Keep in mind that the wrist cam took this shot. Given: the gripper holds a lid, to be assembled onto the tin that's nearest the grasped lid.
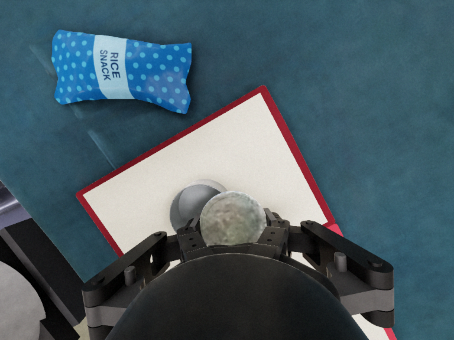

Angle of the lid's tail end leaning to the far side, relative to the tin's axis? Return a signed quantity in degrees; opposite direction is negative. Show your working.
If it were straight, the lid would be seen about 25° from end-on
It's seen about 23° from end-on
Its tail end leans 25 - 23 = 2° to the near side, so its leading end points to the far side
Answer: -2

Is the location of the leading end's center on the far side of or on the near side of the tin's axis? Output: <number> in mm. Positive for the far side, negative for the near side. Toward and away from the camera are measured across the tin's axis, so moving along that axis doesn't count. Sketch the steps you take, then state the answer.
Leading end at (233, 223), tin at (201, 215)
Gap along the axis ≈ 2.7 mm
Pushed straight on, it lands at (233, 222)
Its miss has a component of 1.0 px to the far side
Scale that way ≈ 1.07 px/mm
Offset = 1.0 / 1.07 = 0.9 mm
Answer: 0.9

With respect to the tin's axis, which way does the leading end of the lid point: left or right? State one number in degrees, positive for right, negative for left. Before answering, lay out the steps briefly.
Leading end at (233, 223)
10 mm back along its center line: (233, 228)
If it were straight, that would be at (233, 228)
The difference has a component of 0.2 px left
At about 1.22 px/mm, that's 0.2 / 1.22 = 0.2 mm
Its tail end leans asin(0.2 / 10) = 1° that way, so its leading end points right
Answer: 1
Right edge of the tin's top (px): (233, 220)
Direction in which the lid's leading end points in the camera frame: [0.02, -0.11, 0.99]
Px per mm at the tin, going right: 1.1
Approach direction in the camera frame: [0.01, -0.14, 0.99]
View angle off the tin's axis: 24 degrees
